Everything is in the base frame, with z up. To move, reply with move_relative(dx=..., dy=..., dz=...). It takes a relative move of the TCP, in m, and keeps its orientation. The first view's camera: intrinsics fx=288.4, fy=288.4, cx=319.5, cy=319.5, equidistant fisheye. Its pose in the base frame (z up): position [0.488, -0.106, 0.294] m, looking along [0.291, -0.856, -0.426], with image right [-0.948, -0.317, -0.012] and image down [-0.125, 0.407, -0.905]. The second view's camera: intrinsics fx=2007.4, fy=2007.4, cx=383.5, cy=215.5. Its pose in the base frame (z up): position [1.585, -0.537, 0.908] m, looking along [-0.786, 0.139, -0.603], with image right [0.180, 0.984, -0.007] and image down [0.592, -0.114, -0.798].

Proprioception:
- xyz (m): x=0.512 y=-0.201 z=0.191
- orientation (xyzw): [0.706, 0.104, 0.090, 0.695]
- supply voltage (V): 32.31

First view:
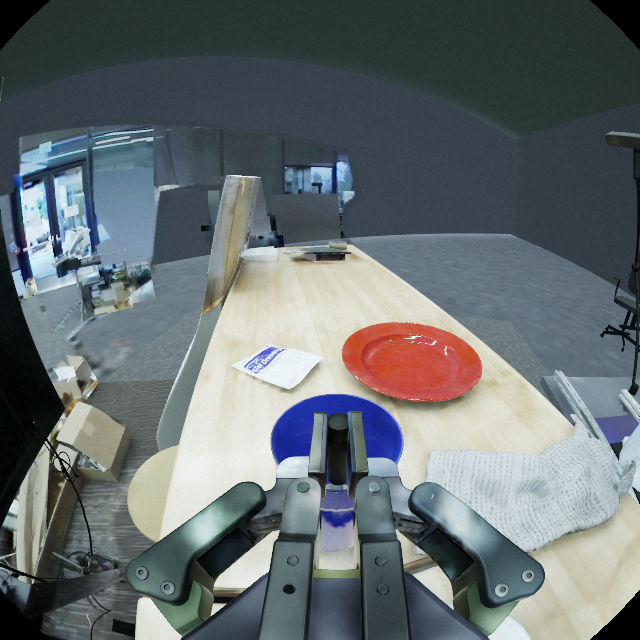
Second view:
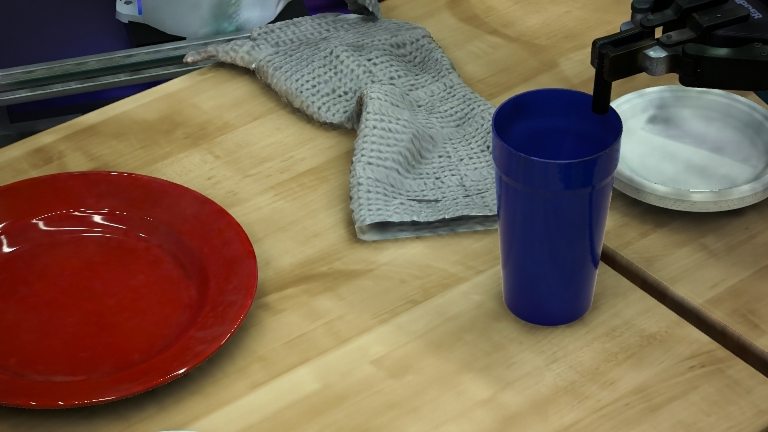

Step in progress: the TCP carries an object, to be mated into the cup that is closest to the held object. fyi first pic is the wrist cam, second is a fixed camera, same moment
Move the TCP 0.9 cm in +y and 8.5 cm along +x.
move_relative(dx=0.085, dy=0.009, dz=0.000)
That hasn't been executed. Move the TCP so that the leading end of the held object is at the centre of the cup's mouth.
move_relative(dx=0.010, dy=-0.032, dz=-0.001)
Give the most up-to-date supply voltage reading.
32.31 V
